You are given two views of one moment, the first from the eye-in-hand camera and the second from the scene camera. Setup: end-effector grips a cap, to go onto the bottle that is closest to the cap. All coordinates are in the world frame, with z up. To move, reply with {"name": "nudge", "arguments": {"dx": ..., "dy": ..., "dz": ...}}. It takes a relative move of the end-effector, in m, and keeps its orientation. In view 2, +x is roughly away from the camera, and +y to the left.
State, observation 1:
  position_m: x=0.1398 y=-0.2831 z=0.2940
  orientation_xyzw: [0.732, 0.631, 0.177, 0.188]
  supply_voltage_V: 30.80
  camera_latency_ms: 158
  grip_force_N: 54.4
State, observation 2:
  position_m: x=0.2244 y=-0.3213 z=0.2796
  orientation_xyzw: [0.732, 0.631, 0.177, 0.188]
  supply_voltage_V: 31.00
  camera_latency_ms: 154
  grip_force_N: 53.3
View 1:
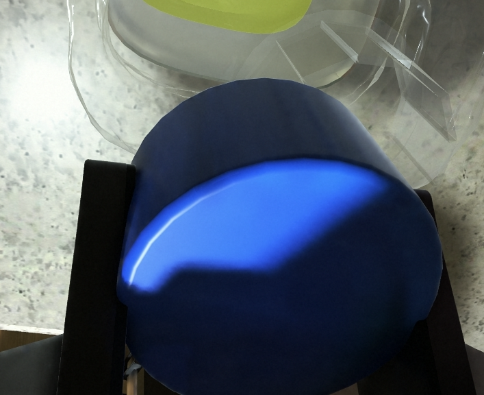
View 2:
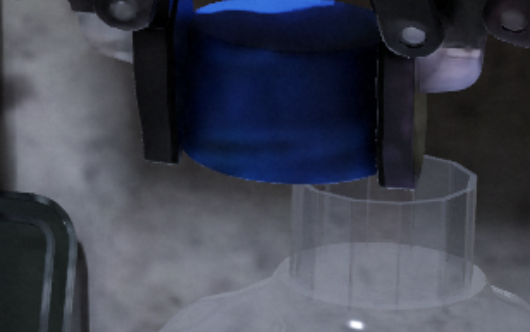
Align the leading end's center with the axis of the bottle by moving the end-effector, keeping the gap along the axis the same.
{"name": "nudge", "arguments": {"dx": 0.0045, "dy": -0.0188, "dz": 0.0000}}

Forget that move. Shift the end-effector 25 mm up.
{"name": "nudge", "arguments": {"dx": 0.0000, "dy": 0.0000, "dz": 0.0250}}
